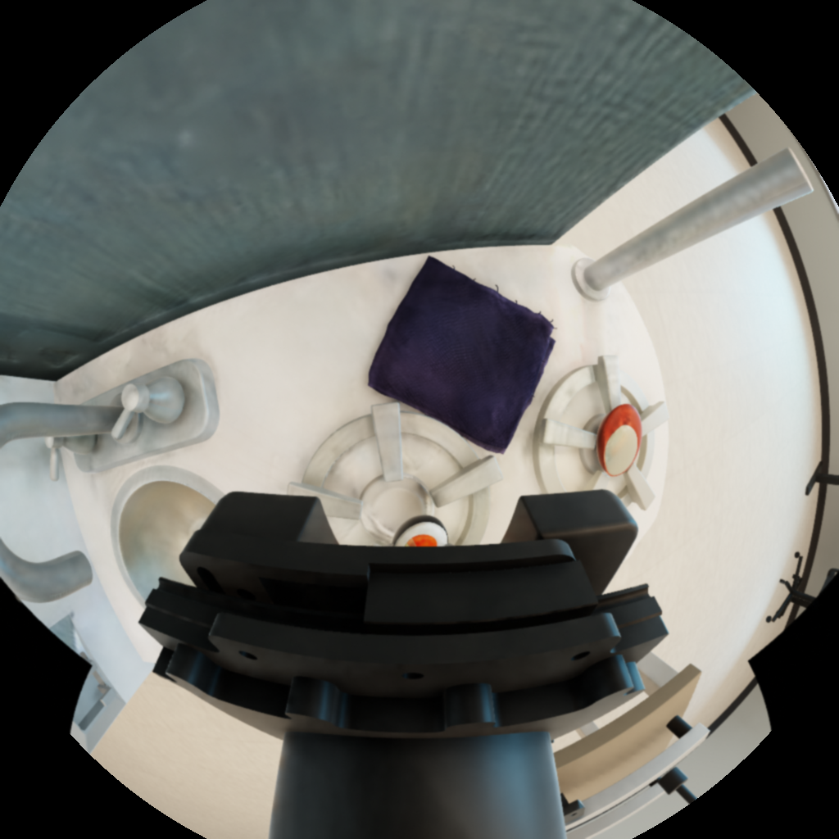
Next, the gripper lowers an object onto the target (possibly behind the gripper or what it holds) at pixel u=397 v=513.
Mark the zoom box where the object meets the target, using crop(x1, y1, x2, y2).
crop(340, 470, 470, 600)
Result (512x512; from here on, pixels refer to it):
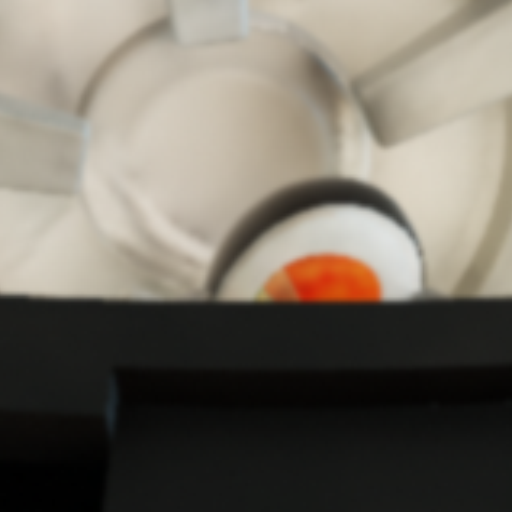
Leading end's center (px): x=307, y=285
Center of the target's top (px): x=225, y=170
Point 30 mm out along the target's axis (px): x=243, y=232
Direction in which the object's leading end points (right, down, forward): [-0.09, 0.16, 0.98]
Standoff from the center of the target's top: 29 mm
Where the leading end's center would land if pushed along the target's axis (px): x=281, y=219
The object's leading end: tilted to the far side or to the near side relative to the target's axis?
Far side
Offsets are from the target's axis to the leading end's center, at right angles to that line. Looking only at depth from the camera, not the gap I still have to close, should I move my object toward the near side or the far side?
Toward the near side.
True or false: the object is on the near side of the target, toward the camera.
False
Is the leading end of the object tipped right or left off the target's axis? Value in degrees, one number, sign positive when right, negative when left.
0.0
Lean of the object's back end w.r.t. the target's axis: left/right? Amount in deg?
0.0°
